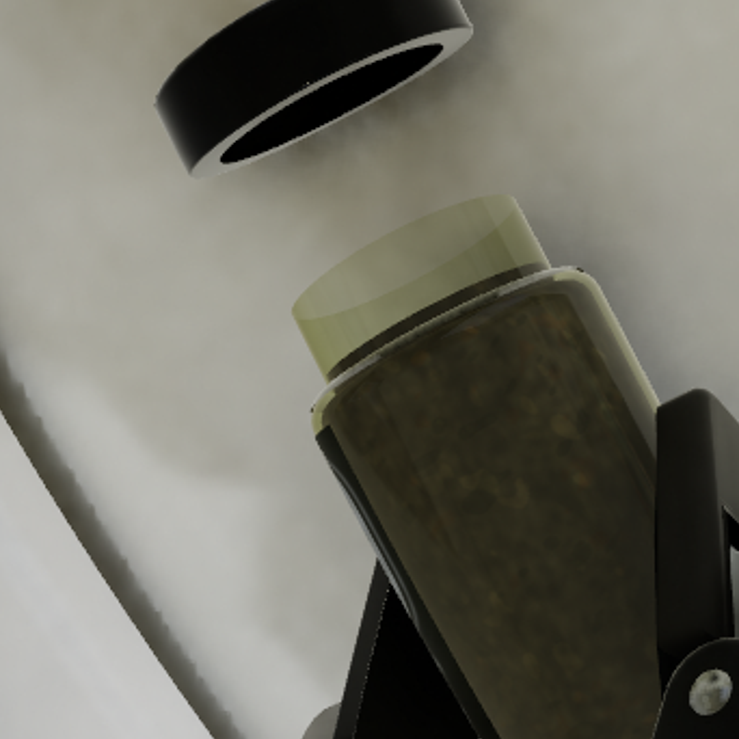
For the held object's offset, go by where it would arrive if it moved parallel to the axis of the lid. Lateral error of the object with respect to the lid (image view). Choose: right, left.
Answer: Left
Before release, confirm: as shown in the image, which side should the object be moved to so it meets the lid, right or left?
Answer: Right
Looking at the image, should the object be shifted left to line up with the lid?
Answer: No
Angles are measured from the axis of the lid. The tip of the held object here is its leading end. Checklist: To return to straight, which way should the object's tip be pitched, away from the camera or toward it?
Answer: The tip should be pitched 15° toward the camera.
